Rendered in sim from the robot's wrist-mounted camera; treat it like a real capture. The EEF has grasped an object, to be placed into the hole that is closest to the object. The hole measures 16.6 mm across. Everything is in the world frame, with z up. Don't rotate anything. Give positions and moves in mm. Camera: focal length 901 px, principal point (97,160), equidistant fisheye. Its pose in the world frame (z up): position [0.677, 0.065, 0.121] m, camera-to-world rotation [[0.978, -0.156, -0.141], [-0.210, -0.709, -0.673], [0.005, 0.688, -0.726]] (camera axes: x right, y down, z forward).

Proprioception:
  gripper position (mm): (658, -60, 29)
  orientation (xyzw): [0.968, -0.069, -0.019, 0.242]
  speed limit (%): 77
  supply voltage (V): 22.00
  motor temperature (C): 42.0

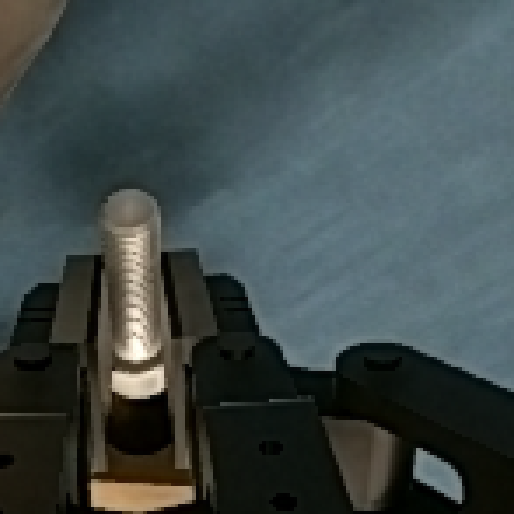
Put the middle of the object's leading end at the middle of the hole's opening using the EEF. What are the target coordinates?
(658, -62, 40)
